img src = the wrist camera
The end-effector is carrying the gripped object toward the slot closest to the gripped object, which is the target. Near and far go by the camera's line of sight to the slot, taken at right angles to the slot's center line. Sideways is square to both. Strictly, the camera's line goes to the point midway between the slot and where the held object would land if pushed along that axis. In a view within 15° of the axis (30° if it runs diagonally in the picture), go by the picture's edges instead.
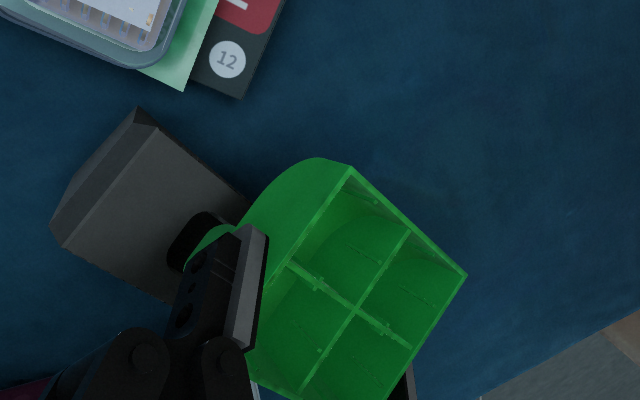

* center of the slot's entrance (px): [233, 268]
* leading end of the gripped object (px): [255, 282]
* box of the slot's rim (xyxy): [166, 211, 288, 318]
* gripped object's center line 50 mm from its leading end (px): [311, 342]
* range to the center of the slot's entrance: 20.3 cm
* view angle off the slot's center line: 33°
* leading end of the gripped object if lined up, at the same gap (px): [255, 283]
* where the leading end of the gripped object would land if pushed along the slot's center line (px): [233, 267]
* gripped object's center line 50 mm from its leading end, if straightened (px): [333, 334]

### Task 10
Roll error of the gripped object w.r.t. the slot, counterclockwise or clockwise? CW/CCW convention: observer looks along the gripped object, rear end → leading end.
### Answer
counterclockwise

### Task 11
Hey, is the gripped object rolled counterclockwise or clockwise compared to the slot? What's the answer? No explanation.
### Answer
counterclockwise

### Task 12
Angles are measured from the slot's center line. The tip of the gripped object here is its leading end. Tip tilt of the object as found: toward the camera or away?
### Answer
As found, the tip is tilted 7° away from the camera.

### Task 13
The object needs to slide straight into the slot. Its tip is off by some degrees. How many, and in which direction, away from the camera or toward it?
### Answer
7 degrees, away from the camera.
